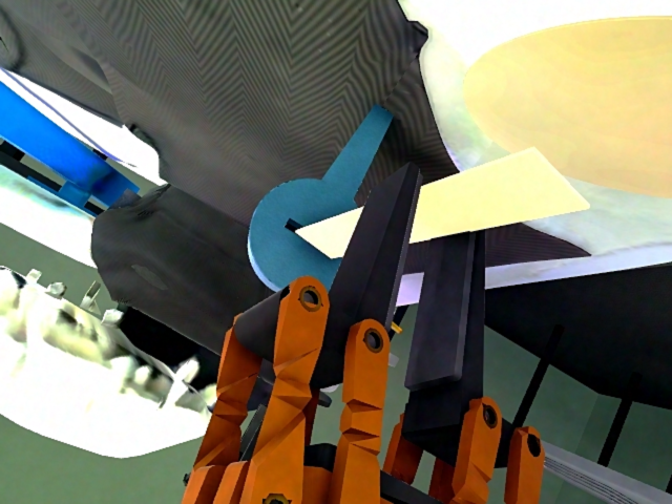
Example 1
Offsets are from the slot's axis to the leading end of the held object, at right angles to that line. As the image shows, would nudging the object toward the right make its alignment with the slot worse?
Yes

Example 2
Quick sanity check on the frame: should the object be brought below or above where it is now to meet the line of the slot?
Above

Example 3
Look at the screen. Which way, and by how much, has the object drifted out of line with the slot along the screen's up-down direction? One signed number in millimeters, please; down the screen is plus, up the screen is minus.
+4.9 mm

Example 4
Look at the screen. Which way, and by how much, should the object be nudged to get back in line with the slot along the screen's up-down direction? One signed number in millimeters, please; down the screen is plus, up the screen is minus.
-4.9 mm

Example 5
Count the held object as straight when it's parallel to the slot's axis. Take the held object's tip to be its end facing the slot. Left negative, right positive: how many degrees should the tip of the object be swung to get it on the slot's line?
17°

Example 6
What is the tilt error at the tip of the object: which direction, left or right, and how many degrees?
Left, 17°

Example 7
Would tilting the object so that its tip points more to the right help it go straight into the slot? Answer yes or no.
yes
